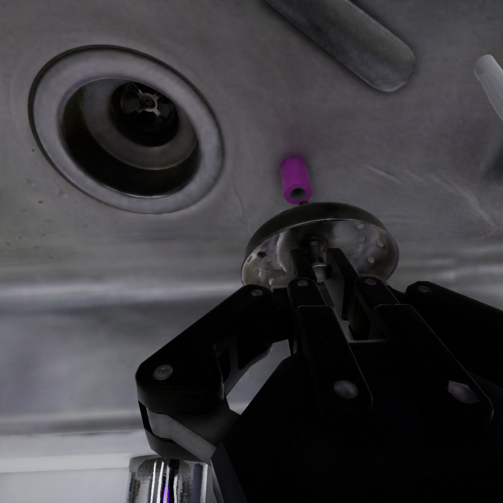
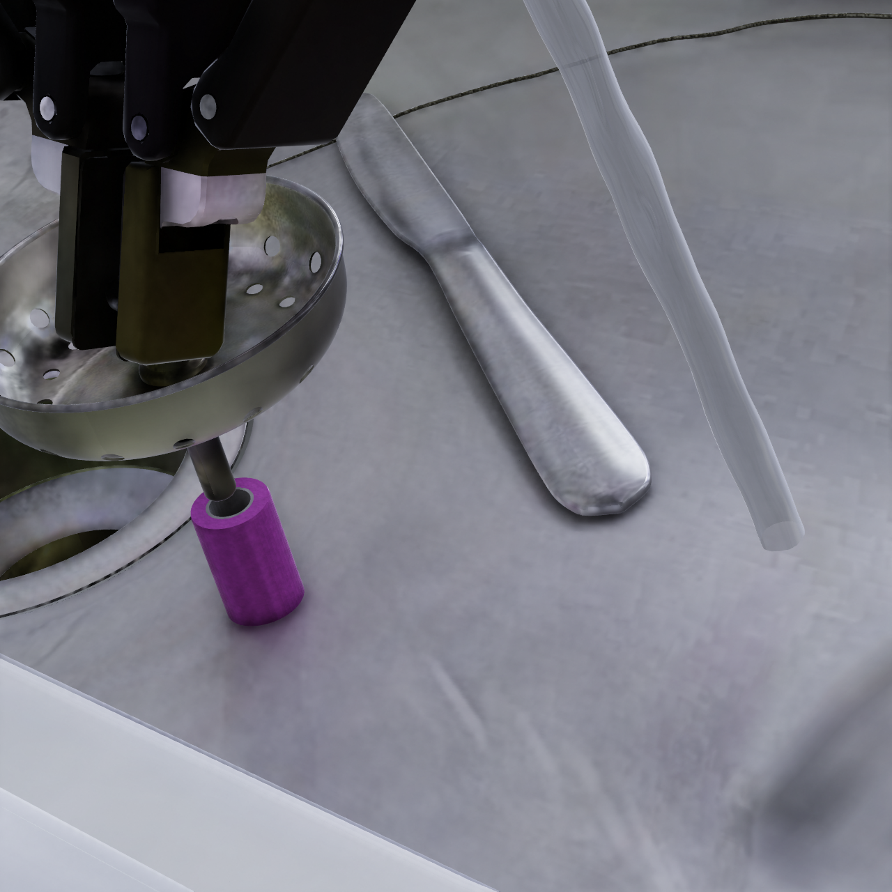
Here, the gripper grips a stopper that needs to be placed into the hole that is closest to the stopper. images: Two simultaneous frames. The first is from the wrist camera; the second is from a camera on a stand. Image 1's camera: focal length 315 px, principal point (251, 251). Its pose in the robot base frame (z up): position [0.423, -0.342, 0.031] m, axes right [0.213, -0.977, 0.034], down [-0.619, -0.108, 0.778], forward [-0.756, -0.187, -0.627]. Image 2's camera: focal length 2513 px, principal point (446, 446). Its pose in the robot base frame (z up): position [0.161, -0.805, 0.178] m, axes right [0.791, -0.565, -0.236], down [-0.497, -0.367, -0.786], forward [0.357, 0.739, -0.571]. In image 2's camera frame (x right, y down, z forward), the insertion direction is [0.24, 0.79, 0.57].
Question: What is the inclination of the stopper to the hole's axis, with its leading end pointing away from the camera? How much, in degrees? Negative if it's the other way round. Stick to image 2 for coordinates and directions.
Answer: 0
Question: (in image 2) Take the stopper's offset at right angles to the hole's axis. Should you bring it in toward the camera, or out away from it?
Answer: Out away from it
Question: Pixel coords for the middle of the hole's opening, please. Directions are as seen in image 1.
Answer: (298, 194)
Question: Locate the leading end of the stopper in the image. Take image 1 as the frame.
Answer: (303, 203)
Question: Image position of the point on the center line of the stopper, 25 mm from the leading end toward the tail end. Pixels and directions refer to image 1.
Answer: (309, 234)
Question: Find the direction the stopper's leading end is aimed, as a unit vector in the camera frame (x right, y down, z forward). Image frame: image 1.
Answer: [-0.04, -0.78, 0.63]
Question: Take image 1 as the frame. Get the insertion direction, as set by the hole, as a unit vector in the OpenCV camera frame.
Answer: [-0.03, -0.78, 0.63]
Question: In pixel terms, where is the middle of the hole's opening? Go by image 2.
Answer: (229, 503)
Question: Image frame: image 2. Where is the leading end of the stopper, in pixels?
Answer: (222, 493)
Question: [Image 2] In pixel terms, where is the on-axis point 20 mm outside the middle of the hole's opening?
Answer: (201, 426)
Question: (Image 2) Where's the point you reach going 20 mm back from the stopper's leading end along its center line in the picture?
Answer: (193, 415)
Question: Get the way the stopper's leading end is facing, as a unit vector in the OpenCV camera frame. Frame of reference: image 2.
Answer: [0.24, 0.78, 0.57]
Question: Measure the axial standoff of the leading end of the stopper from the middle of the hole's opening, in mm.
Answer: 6 mm
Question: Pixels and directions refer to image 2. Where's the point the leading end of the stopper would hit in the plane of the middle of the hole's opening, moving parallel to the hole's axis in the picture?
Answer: (229, 515)
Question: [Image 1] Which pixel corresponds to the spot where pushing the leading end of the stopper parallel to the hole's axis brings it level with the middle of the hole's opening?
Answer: (302, 197)
